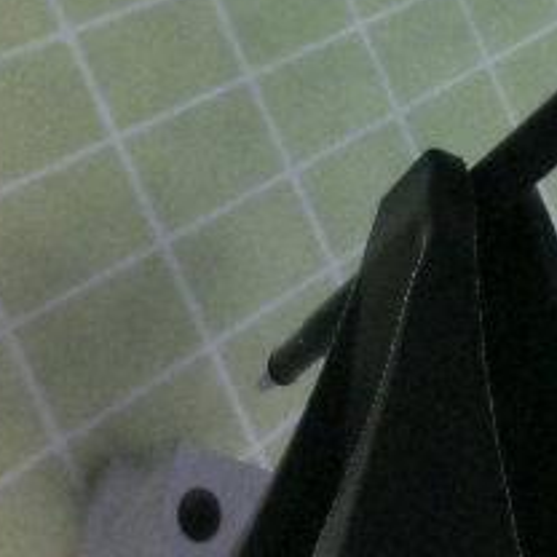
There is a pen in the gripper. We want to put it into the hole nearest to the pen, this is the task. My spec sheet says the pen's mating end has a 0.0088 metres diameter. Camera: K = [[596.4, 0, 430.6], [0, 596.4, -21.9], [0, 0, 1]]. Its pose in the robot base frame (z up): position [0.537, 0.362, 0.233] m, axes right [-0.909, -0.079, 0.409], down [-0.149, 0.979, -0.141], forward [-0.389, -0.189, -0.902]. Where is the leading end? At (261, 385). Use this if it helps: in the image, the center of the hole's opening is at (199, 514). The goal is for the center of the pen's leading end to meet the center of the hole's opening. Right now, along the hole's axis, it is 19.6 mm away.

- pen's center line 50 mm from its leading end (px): (346, 311)
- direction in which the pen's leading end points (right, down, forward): [-0.51, 0.68, 0.53]
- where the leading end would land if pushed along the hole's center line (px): (220, 437)

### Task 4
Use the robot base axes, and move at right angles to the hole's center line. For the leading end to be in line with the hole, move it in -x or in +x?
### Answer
+x

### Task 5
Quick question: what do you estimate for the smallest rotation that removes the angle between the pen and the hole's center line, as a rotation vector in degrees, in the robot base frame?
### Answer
[20, -13, -6]

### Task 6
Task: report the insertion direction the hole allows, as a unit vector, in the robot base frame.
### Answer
[0.36, 0.80, -0.48]

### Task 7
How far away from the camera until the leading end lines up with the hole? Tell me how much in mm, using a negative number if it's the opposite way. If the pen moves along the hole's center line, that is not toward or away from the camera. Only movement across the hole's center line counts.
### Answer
-16.6

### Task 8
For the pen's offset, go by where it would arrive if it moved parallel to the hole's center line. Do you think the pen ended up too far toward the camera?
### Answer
No

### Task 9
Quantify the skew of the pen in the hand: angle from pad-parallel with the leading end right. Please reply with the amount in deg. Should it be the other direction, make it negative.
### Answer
-0.3

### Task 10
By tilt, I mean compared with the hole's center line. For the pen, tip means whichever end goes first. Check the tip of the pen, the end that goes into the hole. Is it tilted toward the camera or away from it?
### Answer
Away from it

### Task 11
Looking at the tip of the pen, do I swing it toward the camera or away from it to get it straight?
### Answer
Toward
